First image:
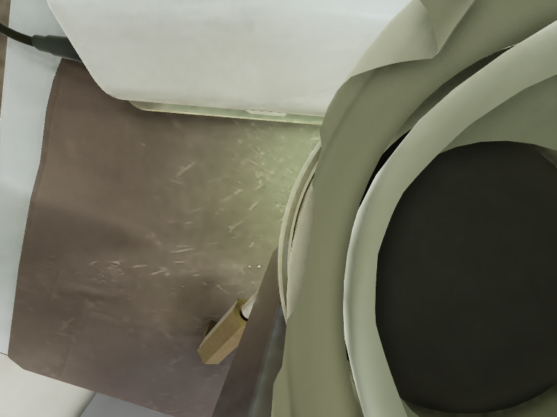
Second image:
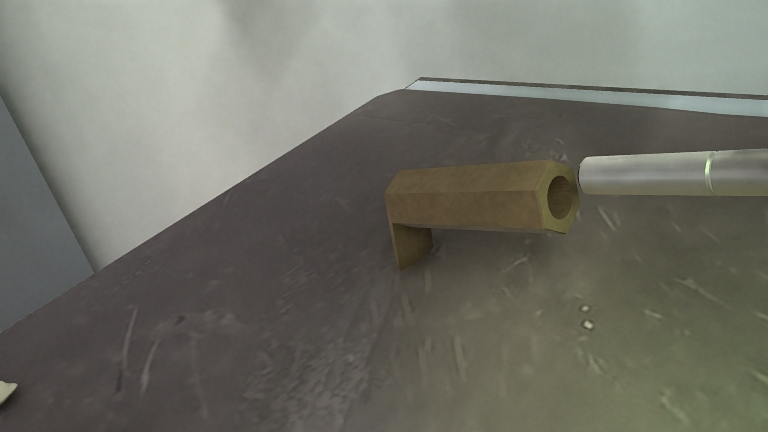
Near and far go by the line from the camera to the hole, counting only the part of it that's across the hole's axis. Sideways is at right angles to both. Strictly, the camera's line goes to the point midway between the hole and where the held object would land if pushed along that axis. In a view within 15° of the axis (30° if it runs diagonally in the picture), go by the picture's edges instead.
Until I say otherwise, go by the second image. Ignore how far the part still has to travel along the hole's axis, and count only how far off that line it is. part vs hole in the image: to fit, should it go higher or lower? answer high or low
low
